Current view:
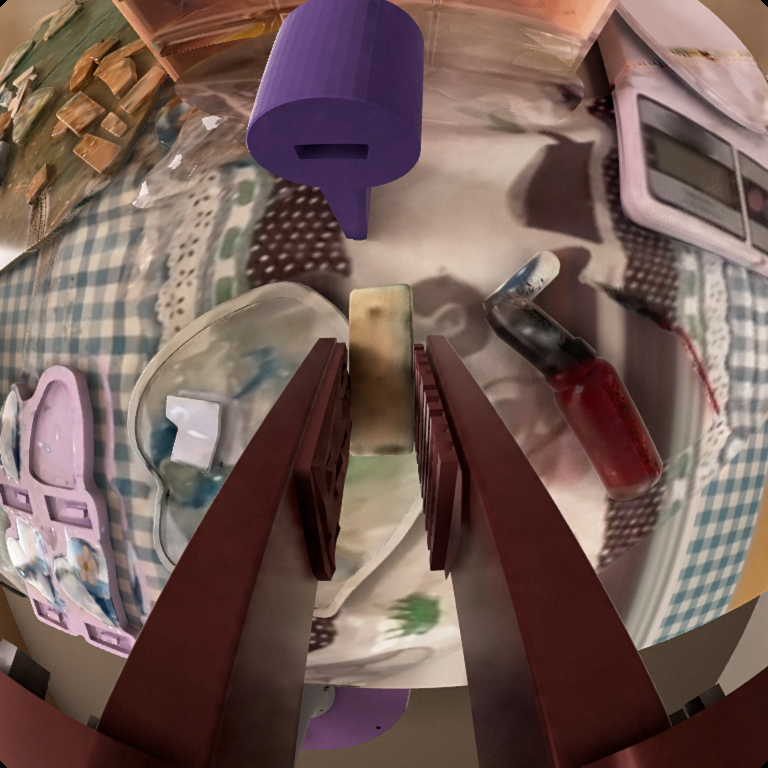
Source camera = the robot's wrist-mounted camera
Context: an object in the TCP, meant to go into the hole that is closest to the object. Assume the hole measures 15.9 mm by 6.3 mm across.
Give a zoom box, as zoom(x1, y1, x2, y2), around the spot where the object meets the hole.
zoom(100, 80, 560, 540)
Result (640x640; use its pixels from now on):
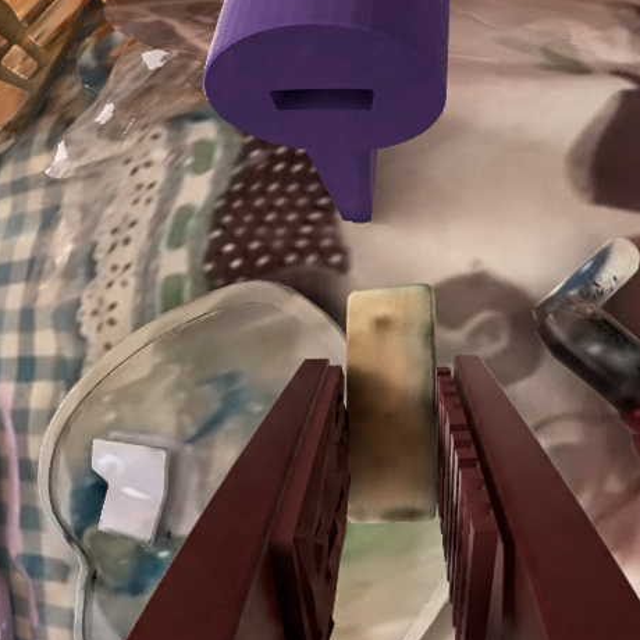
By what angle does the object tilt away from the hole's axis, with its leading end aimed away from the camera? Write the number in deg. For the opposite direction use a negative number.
-8
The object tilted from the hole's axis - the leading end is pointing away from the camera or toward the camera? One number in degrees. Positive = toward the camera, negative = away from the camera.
8
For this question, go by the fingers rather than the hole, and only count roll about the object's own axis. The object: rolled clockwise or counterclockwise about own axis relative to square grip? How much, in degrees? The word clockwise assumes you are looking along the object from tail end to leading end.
9 degrees counterclockwise
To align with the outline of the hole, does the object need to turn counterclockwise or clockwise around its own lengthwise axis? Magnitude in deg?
8 degrees clockwise
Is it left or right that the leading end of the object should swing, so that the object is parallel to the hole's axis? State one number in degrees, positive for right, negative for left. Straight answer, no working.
6
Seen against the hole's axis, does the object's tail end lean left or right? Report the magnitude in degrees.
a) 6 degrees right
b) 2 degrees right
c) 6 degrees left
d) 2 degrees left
a
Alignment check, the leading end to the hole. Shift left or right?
Left
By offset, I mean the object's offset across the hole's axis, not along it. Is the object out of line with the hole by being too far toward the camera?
No
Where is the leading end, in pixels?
(392, 284)
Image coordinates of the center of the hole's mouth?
(322, 99)
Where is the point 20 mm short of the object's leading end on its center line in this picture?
(394, 413)
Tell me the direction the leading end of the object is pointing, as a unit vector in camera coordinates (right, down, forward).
[-0.02, -0.98, -0.18]
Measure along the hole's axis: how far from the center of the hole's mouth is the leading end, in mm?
28.1 mm
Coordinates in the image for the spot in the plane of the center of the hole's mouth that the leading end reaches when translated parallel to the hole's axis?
(403, 126)
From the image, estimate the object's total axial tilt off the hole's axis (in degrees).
10
